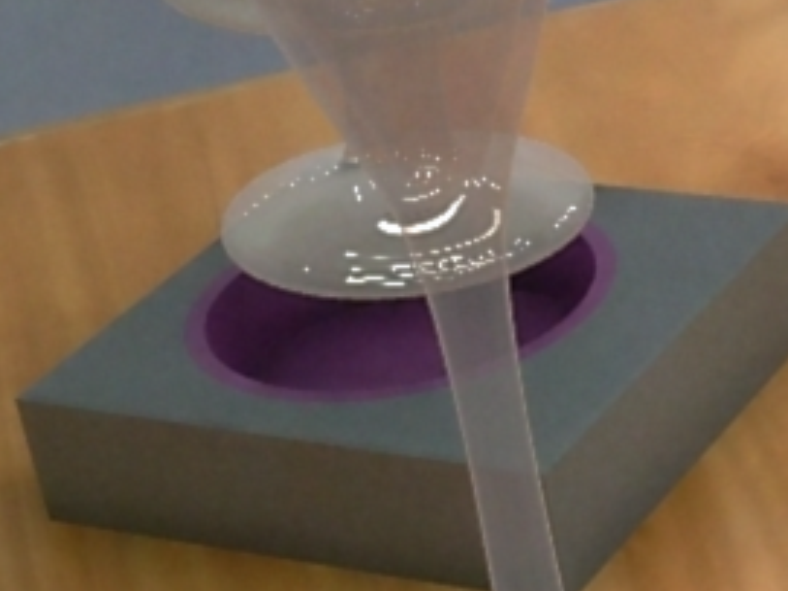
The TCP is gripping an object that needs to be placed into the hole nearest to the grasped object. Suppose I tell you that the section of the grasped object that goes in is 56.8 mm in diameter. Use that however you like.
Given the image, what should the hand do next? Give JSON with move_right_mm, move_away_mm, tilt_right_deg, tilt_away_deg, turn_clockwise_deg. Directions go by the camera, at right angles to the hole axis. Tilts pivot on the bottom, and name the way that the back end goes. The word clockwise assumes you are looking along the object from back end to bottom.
{"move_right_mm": -3.6, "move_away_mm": 1.0, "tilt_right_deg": -4, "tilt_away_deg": -2, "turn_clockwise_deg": 0}
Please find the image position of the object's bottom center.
[410, 224]
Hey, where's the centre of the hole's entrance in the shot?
[401, 292]
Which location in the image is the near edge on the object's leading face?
[427, 298]
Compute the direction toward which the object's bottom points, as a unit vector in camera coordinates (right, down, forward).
[0.05, 0.89, 0.45]
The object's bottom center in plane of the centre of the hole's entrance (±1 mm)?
no
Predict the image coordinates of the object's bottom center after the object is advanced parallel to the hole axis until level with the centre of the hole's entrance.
[424, 291]
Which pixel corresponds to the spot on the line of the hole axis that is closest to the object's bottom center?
[387, 226]
